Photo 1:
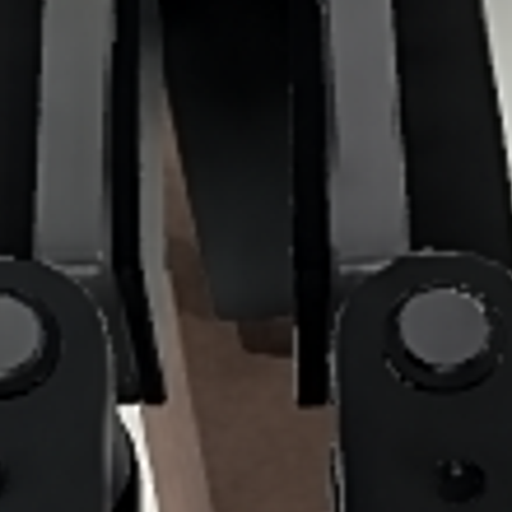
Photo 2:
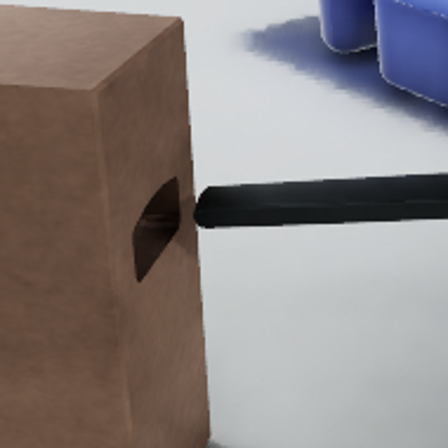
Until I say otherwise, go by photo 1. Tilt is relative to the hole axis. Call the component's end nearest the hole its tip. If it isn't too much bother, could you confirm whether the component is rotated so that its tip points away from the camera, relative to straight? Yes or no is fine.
Yes
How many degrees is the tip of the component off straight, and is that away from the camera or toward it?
7°, away from the camera
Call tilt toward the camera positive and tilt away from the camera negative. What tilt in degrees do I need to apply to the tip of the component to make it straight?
+7°
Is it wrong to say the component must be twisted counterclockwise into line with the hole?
No
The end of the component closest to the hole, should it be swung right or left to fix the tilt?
It should be swung left.
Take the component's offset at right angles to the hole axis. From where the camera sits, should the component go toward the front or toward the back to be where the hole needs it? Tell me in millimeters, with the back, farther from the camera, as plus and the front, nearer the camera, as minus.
+2.8 mm
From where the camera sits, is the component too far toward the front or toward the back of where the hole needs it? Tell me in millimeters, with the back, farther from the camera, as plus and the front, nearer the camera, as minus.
-2.8 mm
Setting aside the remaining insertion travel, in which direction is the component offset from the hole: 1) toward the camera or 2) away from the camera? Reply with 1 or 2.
1
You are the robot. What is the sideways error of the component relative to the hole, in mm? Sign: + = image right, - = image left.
-6.1 mm
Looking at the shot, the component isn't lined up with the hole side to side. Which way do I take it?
Right
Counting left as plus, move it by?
-6.1 mm
